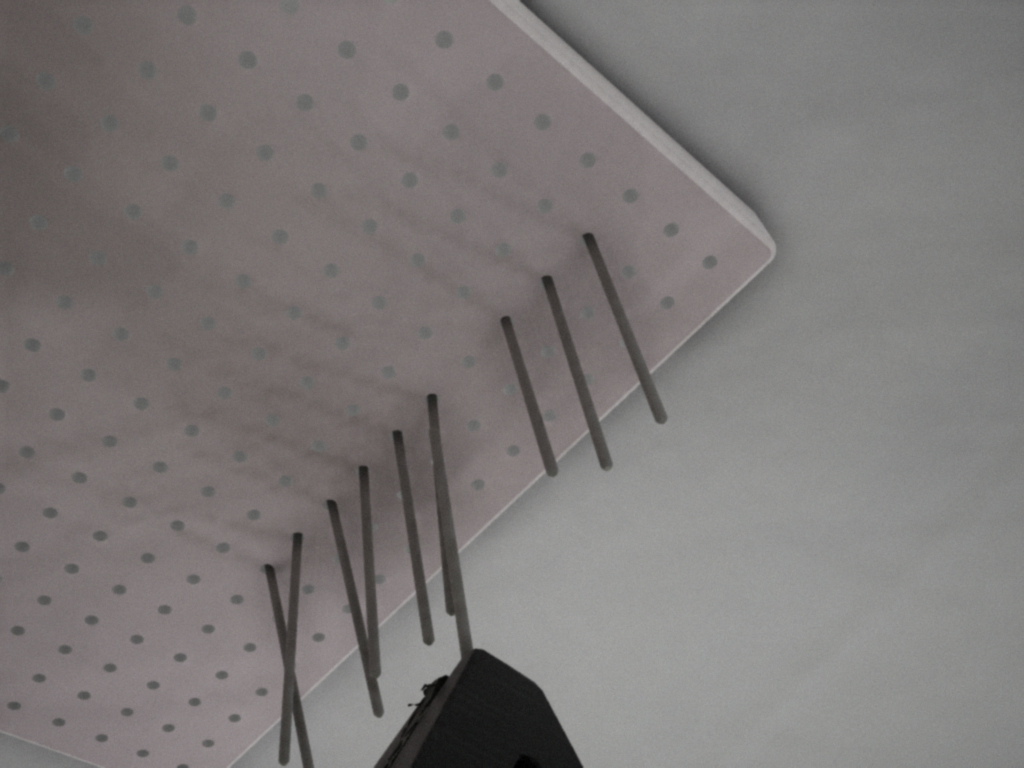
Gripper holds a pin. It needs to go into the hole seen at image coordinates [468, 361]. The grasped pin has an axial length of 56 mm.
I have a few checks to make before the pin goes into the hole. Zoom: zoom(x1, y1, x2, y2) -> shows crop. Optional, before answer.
zoom(310, 340, 600, 630)
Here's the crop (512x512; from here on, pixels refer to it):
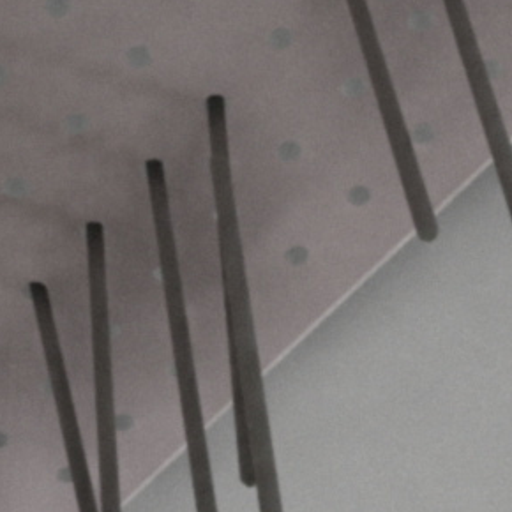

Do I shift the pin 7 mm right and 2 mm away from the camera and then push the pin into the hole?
Not yet. Swing the pin's tail end 4.3 deg towards the camera, pivoting on its leading end. Then make that move, and slide it straight in.

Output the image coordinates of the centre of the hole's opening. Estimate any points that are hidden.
[280, 38]

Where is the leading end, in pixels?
[218, 156]

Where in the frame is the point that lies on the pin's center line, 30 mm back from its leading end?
[257, 418]

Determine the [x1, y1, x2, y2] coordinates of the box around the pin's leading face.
[208, 149, 227, 163]

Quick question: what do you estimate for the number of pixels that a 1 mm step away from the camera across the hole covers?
8.4

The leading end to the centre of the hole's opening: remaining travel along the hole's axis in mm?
19 mm

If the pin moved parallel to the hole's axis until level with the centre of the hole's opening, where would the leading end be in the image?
[201, 36]
